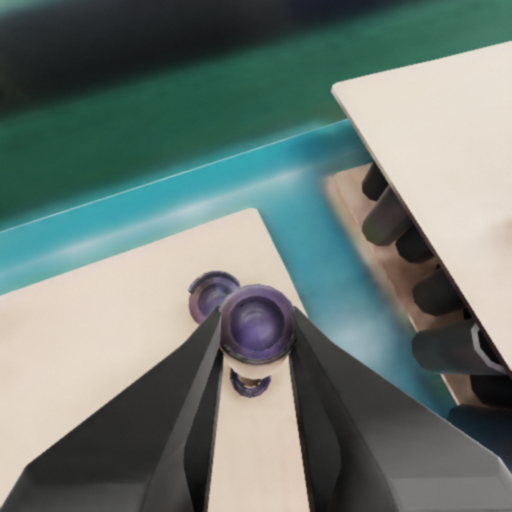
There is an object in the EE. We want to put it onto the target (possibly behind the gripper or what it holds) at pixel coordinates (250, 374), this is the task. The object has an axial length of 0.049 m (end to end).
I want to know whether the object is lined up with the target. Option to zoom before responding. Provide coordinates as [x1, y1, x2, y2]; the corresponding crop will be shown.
[160, 280, 310, 430]
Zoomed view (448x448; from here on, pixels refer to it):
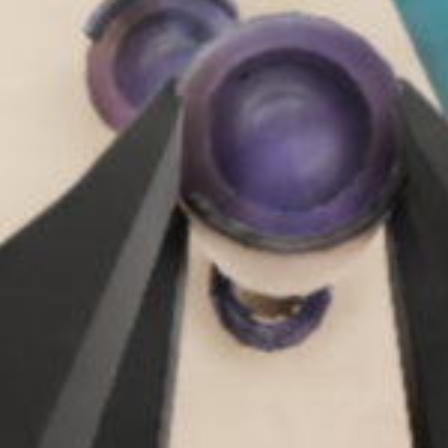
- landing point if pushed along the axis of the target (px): [285, 211]
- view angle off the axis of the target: 1°
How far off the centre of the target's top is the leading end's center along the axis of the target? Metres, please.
Unclear from nearly end-on: about 0.0310 to 0.0500 m. A look from the side would settle it.
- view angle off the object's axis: 11°
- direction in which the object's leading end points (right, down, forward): [-0.01, 0.48, 0.88]
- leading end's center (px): [284, 197]
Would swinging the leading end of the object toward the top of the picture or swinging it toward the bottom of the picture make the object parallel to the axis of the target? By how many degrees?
6° up
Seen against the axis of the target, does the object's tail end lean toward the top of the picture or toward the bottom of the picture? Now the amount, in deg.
6° up
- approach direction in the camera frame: [0.01, 0.38, 0.93]
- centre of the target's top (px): [270, 282]
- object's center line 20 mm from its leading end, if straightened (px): [283, 185]
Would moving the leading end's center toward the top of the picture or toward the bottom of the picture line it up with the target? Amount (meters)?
0.0134 m down
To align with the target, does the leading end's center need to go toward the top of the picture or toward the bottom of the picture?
down
